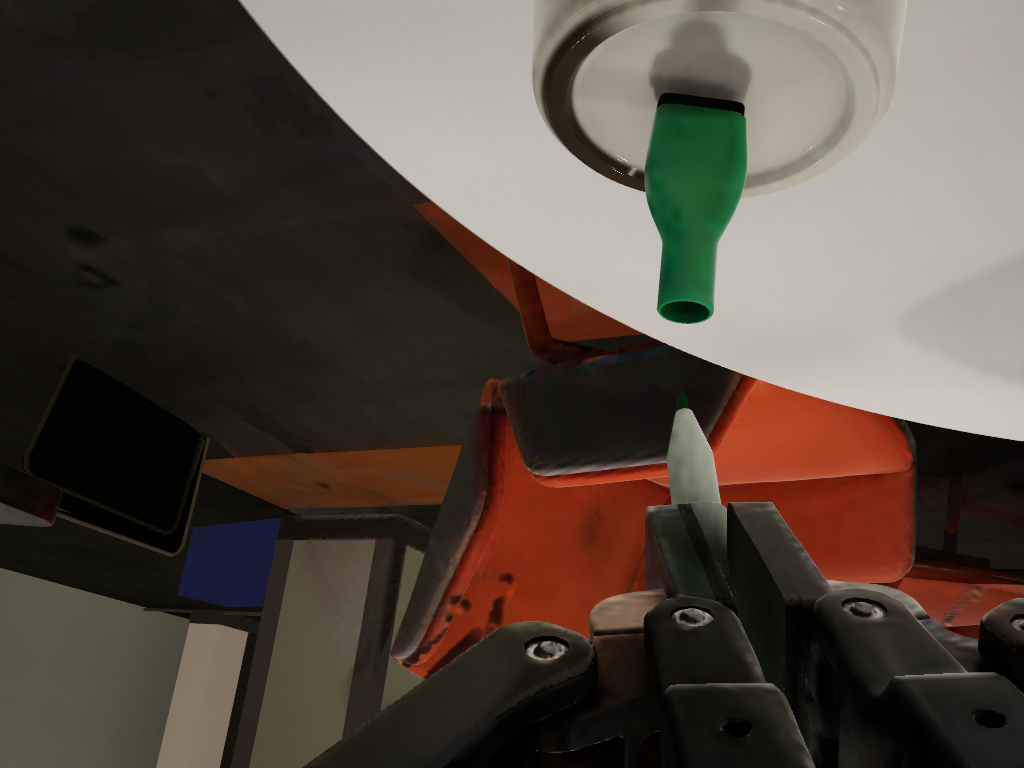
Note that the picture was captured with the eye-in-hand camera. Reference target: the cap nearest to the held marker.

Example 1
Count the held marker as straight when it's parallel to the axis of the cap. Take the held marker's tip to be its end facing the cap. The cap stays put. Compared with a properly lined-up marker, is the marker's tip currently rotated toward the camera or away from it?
The tip is rotated 6° away from the camera.
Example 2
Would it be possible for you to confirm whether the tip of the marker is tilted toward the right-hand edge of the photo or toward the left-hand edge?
It is tilted toward the left-hand edge.
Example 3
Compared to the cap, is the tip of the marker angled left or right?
Left.
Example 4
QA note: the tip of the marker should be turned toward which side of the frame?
Right
